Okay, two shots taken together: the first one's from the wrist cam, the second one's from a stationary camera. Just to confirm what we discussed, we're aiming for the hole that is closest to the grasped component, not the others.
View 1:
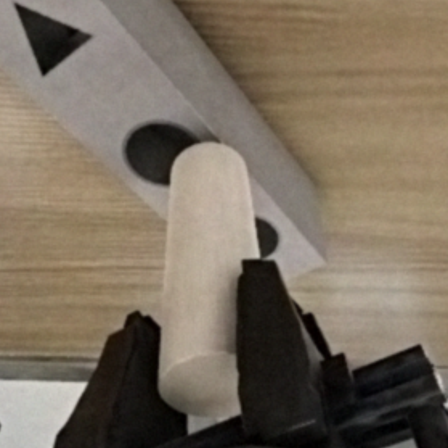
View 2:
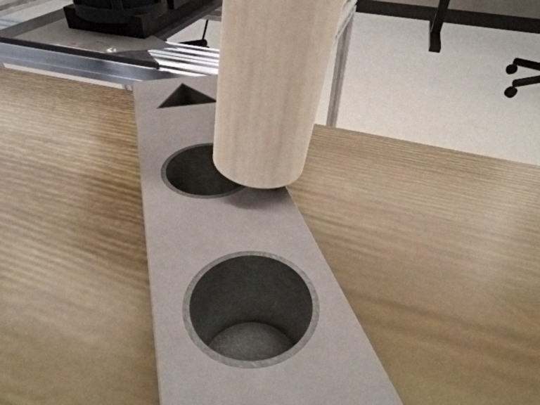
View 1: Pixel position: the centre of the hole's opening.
(163, 155)

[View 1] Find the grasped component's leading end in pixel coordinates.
(209, 173)

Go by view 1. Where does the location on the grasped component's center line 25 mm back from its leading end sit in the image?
(210, 215)

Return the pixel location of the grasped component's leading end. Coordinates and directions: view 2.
(258, 162)

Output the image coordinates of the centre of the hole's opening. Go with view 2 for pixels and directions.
(209, 168)

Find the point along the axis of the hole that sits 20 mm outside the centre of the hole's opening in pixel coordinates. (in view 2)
(205, 118)

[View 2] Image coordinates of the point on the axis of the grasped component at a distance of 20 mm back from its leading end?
(266, 106)

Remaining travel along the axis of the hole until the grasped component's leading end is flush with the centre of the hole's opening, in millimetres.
9 mm

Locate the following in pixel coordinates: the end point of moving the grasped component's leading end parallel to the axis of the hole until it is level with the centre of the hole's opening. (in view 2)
(257, 183)

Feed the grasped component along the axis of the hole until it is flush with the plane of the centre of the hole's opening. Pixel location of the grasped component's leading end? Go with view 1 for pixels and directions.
(210, 160)

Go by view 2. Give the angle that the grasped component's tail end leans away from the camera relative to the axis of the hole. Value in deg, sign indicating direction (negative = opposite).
1

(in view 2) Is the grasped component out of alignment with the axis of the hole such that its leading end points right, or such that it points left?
Left

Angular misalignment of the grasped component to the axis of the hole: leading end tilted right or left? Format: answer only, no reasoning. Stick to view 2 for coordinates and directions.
Left

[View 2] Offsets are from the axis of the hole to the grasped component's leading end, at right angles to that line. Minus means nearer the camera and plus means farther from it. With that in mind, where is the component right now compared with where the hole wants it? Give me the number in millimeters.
-9 mm

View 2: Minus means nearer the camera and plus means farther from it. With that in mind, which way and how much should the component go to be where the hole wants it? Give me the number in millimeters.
+9 mm
